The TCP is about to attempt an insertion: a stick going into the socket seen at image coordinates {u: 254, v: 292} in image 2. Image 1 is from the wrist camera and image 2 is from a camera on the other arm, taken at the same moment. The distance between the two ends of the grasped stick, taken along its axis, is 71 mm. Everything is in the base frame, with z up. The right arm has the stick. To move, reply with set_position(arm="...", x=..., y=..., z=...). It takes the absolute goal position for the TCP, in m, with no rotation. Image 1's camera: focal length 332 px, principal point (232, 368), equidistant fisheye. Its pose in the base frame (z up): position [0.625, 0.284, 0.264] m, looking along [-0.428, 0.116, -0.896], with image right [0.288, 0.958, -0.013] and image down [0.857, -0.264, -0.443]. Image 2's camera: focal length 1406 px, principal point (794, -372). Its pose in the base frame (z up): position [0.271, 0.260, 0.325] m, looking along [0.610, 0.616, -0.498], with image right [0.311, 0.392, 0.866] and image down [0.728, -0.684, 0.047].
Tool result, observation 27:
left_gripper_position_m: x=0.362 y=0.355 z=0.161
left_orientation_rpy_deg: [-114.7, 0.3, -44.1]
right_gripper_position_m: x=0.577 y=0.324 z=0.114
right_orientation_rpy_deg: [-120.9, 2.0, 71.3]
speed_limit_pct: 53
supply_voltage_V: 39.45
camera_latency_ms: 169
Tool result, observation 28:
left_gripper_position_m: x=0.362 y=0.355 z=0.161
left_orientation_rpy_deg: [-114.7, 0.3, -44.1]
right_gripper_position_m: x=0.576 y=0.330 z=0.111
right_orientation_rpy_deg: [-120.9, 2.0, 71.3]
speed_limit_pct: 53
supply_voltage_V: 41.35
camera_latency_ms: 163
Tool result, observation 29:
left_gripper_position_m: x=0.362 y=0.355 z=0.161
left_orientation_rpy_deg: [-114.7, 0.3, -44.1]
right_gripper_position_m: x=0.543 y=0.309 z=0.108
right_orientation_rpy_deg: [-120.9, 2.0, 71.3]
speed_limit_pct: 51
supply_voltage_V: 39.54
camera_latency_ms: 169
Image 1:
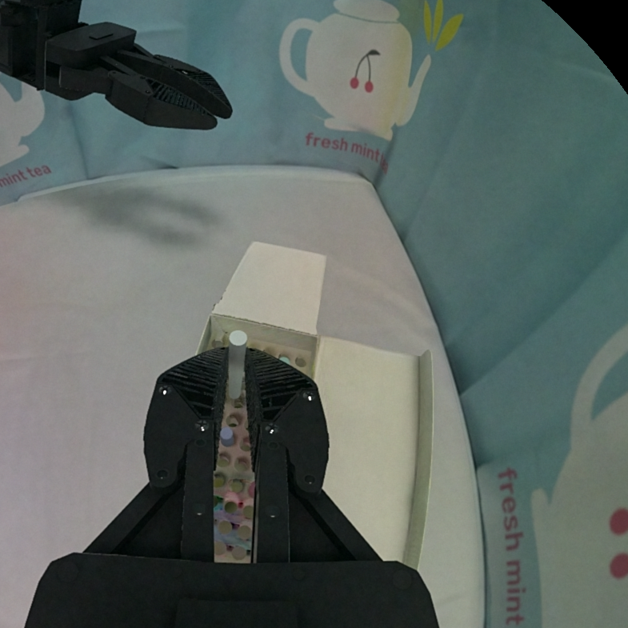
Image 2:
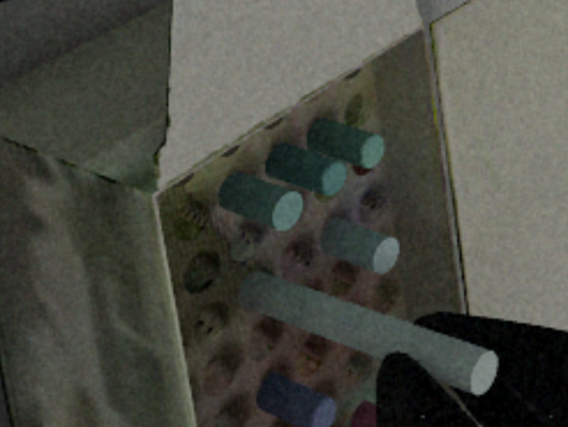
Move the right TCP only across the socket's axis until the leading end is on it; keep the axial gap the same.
set_position(arm="right", x=0.548, y=0.309, z=0.108)

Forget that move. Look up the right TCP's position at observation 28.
x=0.576 y=0.330 z=0.111
